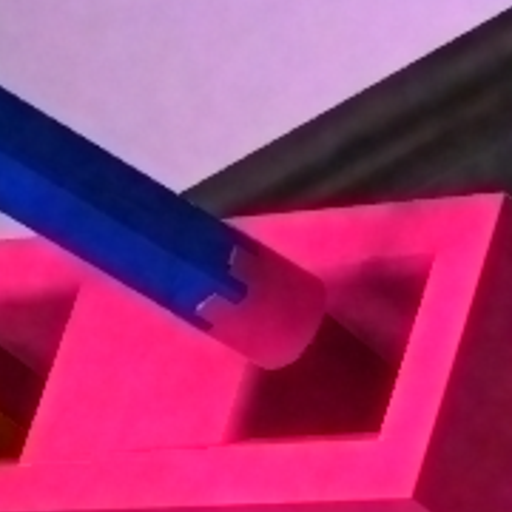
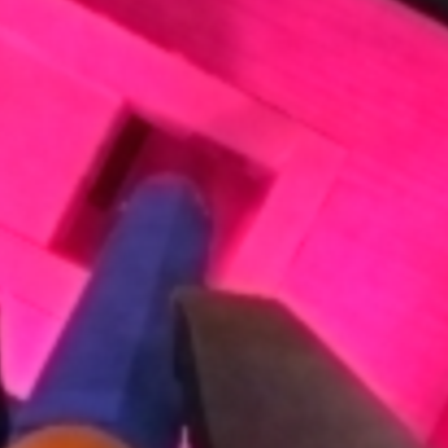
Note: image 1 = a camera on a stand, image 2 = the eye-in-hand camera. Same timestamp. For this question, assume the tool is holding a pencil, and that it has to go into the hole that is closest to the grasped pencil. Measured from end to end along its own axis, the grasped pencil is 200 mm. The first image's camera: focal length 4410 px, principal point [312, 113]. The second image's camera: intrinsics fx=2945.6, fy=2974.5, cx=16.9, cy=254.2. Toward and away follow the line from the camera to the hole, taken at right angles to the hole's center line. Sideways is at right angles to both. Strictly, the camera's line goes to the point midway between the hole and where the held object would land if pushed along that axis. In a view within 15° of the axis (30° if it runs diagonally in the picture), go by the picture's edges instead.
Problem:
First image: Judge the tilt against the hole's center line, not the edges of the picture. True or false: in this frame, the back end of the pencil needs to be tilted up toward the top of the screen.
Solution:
True
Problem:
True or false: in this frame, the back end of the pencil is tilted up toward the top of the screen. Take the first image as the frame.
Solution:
False
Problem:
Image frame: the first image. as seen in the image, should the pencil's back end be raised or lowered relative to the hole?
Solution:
it should be raised.
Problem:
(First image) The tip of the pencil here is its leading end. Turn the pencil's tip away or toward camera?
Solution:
away
